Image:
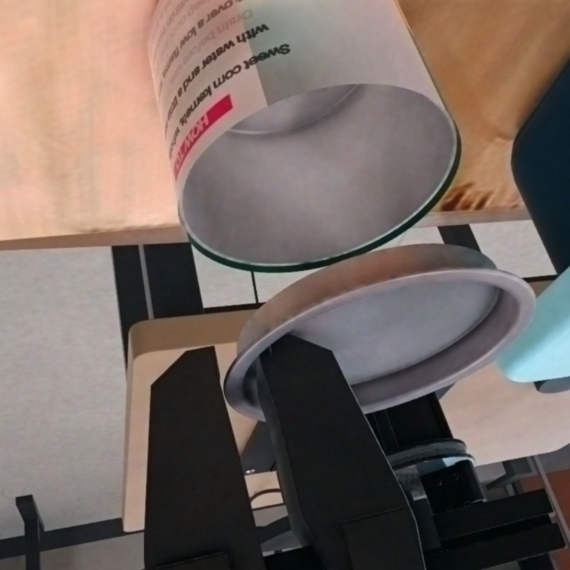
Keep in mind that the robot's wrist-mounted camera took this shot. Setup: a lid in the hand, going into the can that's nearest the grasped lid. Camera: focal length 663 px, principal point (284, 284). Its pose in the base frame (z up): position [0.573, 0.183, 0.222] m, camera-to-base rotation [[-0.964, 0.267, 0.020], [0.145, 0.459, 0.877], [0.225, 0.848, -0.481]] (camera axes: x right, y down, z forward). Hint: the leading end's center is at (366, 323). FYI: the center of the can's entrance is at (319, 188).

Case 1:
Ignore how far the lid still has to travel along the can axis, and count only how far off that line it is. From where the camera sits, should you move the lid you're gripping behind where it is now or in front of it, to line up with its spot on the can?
In front

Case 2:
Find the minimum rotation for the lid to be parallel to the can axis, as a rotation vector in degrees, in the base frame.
[-1, 0, 0]

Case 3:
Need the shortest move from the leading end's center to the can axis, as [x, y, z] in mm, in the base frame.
[1.1, -4.8, 0.0]

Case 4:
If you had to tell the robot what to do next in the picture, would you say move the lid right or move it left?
I'd say move it left.

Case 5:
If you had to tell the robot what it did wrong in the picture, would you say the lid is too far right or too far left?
I'd say it's too far right.

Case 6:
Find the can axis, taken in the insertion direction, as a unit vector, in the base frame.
[0.00, 0.00, -1.00]

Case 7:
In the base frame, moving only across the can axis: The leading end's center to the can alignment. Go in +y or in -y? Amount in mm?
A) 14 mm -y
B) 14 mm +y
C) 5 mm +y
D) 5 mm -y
D
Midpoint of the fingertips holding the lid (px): (234, 356)
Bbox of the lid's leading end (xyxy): [235, 242, 498, 382]
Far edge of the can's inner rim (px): (341, 253)
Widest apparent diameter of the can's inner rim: 279 px
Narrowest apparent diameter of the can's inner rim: 167 px
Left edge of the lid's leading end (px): (238, 364)
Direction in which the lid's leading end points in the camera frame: [-0.23, -0.84, 0.49]
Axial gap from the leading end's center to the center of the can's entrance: 33 mm
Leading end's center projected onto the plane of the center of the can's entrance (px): (326, 198)
